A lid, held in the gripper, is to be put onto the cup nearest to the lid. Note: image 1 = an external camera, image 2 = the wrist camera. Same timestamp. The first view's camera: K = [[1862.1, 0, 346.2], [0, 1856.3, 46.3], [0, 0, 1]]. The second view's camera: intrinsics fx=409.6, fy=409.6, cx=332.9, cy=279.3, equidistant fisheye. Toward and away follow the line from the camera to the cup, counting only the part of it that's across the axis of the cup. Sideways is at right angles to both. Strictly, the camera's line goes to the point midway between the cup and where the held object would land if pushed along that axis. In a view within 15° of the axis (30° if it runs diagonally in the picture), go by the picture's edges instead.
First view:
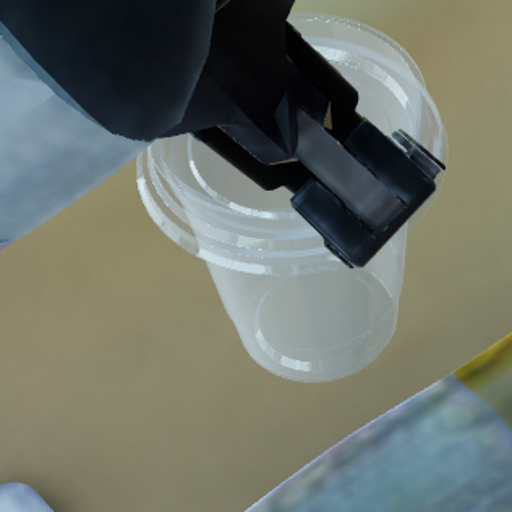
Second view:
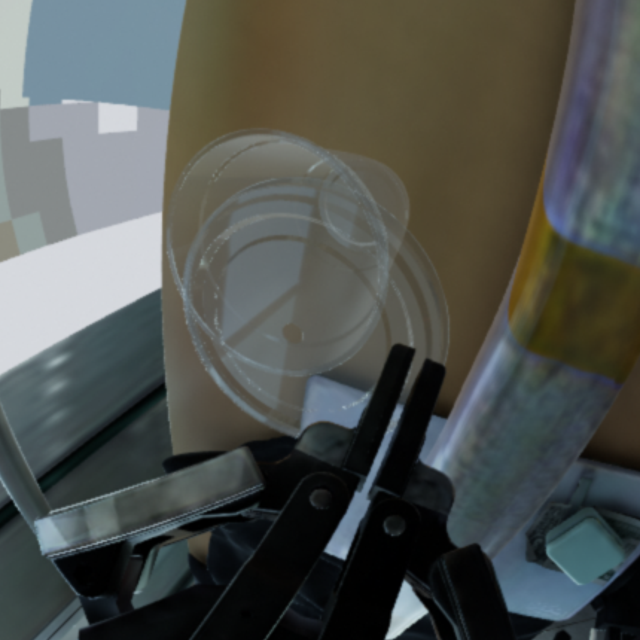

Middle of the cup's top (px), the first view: [285, 107]
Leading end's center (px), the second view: [303, 323]
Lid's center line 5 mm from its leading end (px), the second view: [296, 329]
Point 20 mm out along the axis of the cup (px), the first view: [278, 62]
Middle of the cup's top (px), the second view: [259, 262]
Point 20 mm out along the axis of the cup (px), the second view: [224, 281]

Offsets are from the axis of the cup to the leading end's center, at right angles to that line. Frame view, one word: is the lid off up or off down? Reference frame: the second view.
down

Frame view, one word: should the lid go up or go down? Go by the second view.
up
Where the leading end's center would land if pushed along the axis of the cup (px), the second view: [309, 317]
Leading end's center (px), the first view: [291, 154]
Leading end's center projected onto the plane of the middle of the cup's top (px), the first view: [293, 165]
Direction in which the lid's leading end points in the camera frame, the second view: [0.36, -0.33, 0.87]
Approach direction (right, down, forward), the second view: [0.39, -0.33, 0.86]

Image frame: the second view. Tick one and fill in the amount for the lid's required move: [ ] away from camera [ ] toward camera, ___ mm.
Away from camera, 4 mm

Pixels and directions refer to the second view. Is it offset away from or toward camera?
Toward

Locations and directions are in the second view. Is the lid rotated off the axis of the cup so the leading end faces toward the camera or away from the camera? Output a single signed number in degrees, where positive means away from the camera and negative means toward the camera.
2

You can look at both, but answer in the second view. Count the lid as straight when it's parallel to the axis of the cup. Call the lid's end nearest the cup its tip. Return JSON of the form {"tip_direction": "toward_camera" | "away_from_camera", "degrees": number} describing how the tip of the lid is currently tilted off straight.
{"tip_direction": "away_from_camera", "degrees": 2}

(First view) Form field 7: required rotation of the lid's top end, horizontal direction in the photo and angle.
Left, 2°
